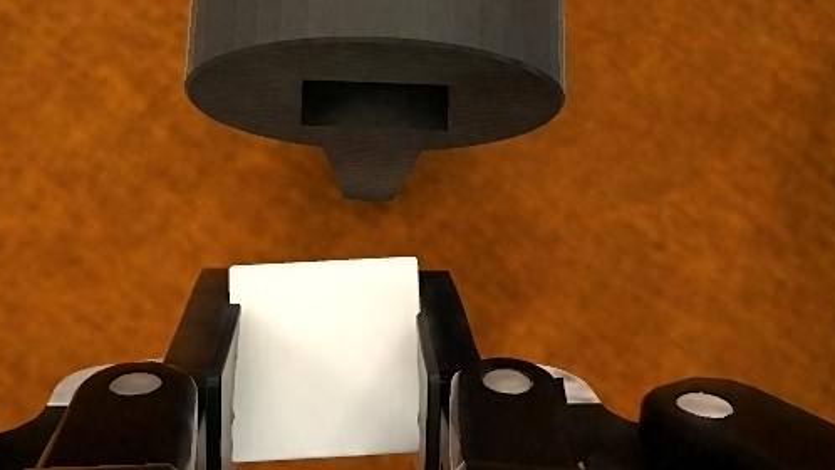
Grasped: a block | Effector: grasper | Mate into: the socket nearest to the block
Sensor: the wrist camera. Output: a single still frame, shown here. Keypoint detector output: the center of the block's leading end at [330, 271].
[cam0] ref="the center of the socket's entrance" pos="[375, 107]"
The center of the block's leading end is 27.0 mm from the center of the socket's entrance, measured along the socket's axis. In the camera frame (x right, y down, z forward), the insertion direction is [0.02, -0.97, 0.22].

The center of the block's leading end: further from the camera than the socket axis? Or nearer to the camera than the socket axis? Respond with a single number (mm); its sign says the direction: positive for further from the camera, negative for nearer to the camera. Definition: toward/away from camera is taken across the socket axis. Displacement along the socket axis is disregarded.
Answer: -9.0

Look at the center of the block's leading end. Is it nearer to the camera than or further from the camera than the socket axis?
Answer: Nearer

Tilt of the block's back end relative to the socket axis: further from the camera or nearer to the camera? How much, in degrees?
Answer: 0°

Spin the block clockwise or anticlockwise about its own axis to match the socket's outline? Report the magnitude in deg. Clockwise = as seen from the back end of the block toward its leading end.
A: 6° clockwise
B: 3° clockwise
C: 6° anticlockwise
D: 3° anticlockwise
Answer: B

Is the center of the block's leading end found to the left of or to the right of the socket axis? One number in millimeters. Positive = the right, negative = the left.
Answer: -5.9

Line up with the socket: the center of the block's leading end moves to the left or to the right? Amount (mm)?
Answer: Right, 5.9 mm

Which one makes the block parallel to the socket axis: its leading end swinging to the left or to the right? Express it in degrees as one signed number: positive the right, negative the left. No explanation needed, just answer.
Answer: 4

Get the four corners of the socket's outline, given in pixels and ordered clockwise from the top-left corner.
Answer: [290, 79], [463, 85], [447, 130], [300, 125]

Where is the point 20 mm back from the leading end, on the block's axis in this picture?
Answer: [335, 417]

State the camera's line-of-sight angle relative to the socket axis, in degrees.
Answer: 73°

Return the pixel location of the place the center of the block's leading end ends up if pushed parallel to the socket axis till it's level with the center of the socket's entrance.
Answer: [337, 88]

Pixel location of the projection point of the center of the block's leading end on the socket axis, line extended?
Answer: [370, 279]
